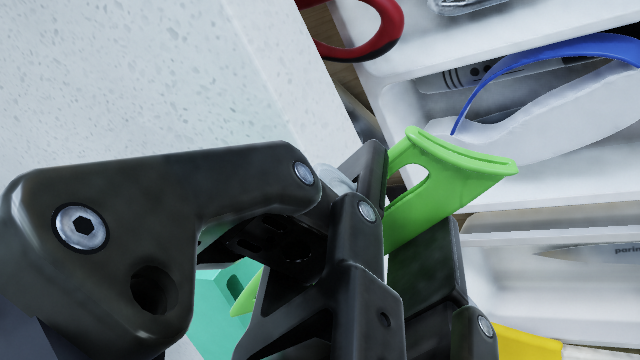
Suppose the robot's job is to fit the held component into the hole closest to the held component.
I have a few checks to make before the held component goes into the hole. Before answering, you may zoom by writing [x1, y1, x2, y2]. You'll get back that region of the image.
[160, 210, 310, 360]
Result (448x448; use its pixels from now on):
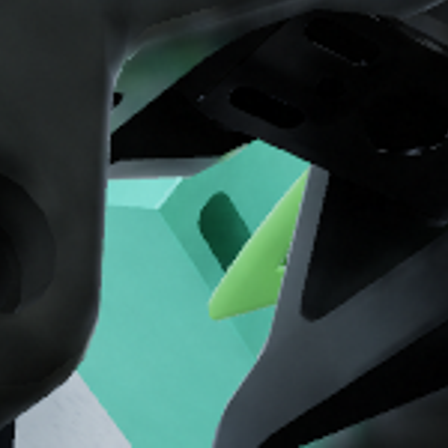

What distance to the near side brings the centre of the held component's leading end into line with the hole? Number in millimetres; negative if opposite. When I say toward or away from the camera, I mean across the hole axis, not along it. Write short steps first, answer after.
Leading end at (216, 306), hole at (234, 247)
Gap along the axis ≈ 5.8 mm
Pushed straight in, it lands at (181, 301)
Its miss has a component of 44.7 px to the near side
Scale that way ≈ 5.7 px/mm
Offset = 44.7 / 5.7 = 7.8 mm
Answer: -7.8

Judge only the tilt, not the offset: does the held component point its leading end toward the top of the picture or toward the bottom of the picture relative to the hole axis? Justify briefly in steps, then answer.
Leading end at (216, 306)
10 mm back along its center line: (275, 269)
If it were straight, that would be at (280, 315)
The difference has a component of 45.3 px toward the top of the picture
At about 9.05 px/mm, that's 45.3 / 9.05 = 5.0 mm
Its back end leans asin(5.0 / 10) = 30° that way, so its leading end points toward the bottom of the picture
Answer: Down
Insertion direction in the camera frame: [-0.83, 0.05, 0.56]
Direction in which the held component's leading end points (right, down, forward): [-0.74, 0.53, 0.40]
